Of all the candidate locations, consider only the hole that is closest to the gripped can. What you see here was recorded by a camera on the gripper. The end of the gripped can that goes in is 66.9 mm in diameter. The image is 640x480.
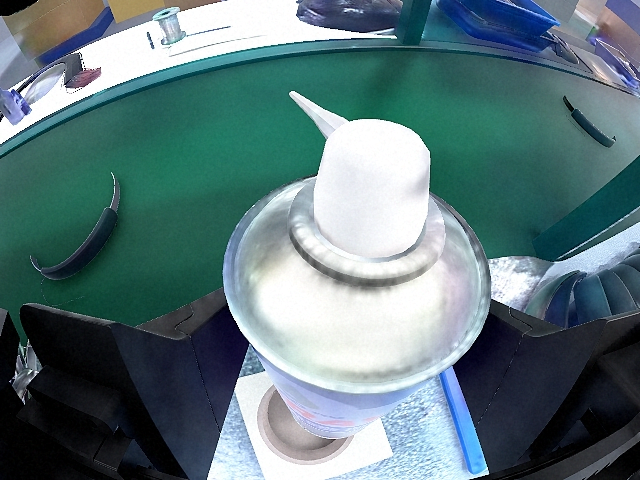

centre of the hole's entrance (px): (307, 420)
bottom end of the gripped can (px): (334, 393)
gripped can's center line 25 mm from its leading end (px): (335, 386)
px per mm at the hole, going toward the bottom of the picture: 1.2
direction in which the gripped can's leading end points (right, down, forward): [0.00, 0.66, 0.75]
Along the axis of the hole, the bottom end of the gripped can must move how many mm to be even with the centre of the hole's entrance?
Hard to tell when looking along the axis: about 2 to 26 mm. A look from the side would help.
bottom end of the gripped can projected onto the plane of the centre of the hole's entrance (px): (332, 392)
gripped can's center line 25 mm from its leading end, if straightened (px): (337, 397)
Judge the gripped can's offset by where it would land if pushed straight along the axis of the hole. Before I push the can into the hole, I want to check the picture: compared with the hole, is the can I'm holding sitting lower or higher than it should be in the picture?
higher
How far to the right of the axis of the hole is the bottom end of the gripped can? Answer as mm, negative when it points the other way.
19.2
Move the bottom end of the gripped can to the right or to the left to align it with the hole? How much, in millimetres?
left, 19.2 mm
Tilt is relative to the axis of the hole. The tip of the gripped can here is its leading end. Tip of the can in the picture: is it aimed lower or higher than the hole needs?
lower
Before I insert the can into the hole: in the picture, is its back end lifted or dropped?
Lifted
